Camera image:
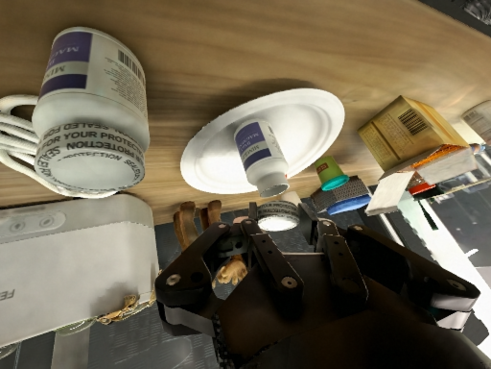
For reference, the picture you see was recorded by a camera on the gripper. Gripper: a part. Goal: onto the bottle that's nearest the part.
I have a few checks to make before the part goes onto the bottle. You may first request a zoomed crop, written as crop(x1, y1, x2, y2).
crop(230, 140, 330, 240)
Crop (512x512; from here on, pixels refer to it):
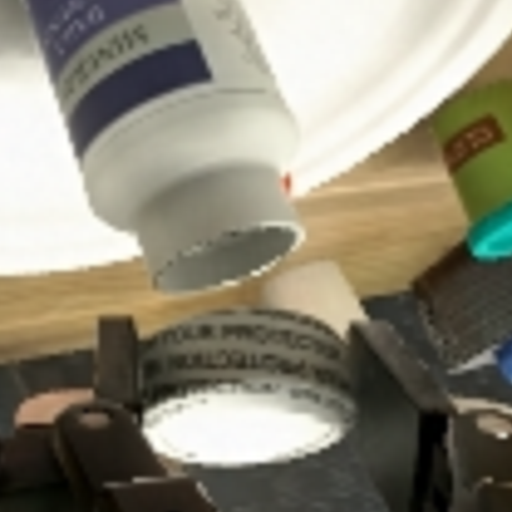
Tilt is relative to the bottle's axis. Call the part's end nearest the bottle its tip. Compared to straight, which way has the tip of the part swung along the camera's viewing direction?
Away from the camera
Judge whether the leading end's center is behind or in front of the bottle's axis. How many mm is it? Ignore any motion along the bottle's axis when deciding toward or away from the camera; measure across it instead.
Can't tell exactly from this view: probably between 13.0 mm in front and 0.0 mm. A closer look or another angle would help.
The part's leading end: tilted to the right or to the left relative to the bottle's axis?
Right
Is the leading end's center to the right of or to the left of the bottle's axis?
Left
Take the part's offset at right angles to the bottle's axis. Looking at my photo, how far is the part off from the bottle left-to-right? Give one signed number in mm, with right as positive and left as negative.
-4.6 mm
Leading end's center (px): (236, 352)
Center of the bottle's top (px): (228, 261)
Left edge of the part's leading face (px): (137, 367)
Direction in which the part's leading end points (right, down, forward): [-0.01, -0.83, 0.56]
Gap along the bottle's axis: 18.7 mm
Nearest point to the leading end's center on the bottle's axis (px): (261, 348)
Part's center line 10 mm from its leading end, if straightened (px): (255, 403)
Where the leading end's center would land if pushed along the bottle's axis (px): (204, 264)
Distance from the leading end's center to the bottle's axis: 5.8 mm
